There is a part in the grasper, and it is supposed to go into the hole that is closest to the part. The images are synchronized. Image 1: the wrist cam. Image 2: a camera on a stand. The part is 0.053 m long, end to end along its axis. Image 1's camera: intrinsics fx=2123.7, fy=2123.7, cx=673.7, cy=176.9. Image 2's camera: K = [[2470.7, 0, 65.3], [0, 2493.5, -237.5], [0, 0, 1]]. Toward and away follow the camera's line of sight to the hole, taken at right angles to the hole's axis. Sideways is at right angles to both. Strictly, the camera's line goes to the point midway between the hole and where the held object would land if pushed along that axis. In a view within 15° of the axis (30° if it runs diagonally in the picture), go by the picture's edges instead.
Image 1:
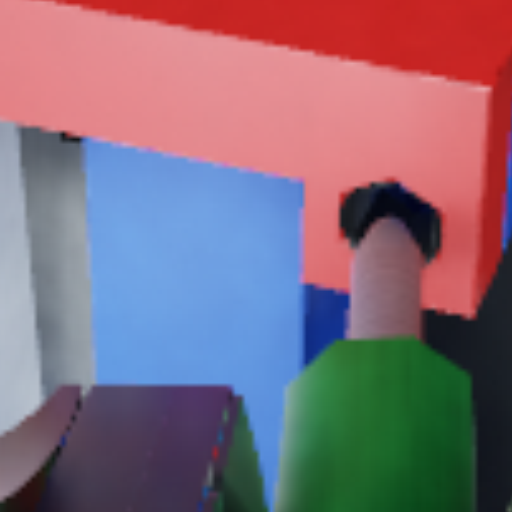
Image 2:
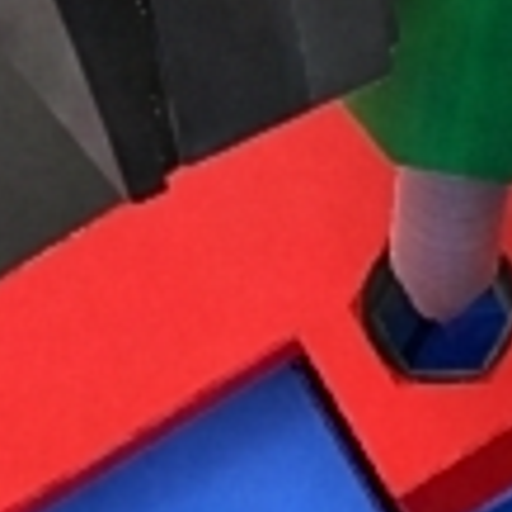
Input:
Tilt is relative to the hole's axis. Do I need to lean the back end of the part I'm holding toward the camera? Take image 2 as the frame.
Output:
Yes.
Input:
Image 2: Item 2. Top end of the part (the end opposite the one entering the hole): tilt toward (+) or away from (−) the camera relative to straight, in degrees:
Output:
-3°
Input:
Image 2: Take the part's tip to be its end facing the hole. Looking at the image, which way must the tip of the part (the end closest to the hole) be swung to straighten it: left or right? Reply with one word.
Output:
right
